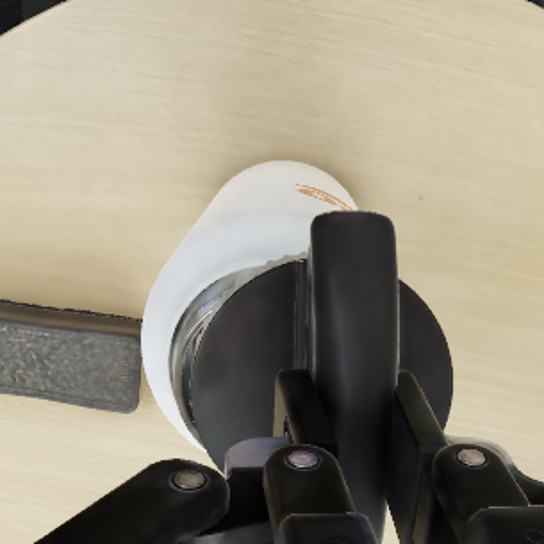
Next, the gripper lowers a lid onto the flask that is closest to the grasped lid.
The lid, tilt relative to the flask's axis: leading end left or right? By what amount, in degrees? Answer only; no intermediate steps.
5° left
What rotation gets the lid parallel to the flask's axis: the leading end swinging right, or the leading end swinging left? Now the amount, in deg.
5° right
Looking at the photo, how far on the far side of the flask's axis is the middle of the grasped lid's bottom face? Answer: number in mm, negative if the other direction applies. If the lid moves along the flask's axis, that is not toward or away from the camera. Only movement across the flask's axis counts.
-5.9
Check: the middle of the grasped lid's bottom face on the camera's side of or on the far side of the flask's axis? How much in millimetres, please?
5.9 mm to the camera's side
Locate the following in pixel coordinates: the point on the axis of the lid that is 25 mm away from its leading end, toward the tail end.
(327, 397)
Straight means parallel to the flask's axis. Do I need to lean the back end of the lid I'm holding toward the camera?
No.
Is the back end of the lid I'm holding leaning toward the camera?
Yes.
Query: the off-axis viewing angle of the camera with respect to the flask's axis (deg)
21
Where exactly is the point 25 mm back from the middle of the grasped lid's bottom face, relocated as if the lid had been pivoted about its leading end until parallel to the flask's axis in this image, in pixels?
(317, 409)
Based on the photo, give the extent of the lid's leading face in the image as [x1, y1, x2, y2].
[191, 250, 434, 490]
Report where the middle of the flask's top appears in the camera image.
(273, 386)
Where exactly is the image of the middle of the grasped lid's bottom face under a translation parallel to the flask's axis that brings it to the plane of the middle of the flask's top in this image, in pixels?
(314, 367)
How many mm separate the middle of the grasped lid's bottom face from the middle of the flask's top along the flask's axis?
6.0 mm
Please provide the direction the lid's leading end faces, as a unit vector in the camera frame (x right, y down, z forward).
[0.03, -0.19, 0.98]
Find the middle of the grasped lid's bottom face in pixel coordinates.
(315, 374)
